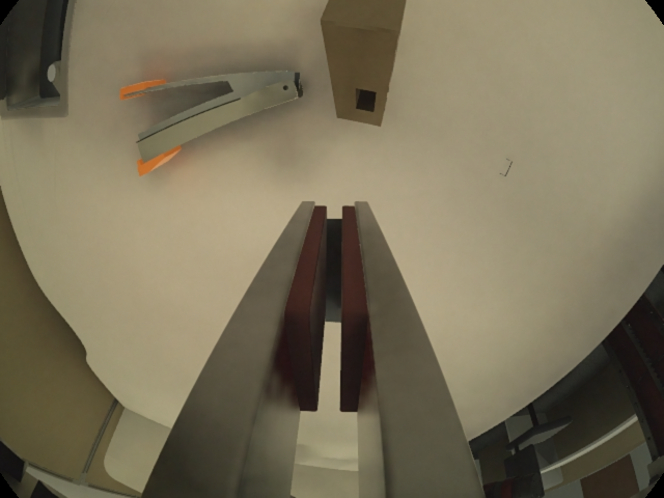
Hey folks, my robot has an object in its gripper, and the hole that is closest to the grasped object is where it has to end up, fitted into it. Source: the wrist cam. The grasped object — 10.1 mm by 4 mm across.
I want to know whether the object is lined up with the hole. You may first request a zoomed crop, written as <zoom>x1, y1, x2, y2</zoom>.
<zoom>200, 40, 510, 350</zoom>
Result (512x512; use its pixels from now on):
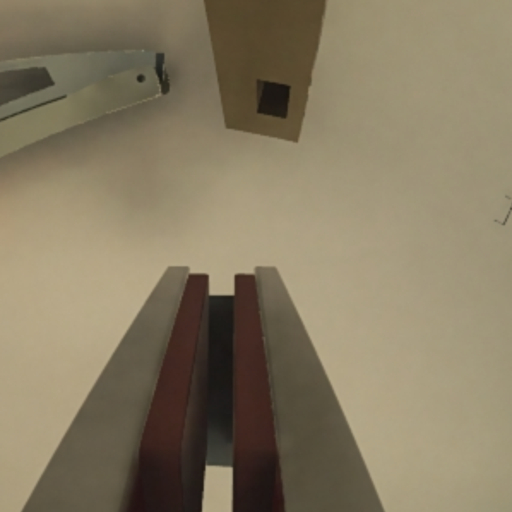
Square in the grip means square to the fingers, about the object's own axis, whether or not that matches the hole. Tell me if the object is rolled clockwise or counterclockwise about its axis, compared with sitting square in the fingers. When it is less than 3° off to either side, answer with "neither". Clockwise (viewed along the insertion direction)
Counterclockwise
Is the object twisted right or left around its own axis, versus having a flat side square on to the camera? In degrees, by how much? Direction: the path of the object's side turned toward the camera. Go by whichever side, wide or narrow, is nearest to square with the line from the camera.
Left, 8.2°
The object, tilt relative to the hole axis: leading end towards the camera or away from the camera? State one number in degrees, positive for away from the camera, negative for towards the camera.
-1.3
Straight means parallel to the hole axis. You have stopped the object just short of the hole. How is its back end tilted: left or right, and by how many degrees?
Right, 13.1°
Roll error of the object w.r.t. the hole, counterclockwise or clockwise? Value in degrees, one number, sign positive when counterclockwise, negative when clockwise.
4.1
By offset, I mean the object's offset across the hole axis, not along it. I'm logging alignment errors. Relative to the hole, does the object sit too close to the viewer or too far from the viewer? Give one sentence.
It sits too far from the viewer.
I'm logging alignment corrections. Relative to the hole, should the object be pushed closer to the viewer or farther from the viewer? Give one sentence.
It should be pushed closer to the viewer.
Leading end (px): (225, 296)
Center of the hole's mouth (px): (272, 100)
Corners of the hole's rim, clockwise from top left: (256, 79), (290, 85), (286, 118), (256, 112)
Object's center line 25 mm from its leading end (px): (223, 451)
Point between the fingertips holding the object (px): (221, 341)
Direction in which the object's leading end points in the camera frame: [0.01, -1.00, -0.06]
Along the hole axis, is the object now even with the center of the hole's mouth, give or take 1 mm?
No
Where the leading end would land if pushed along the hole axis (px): (269, 112)
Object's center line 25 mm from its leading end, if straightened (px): (189, 447)
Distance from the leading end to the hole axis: 4.7 mm
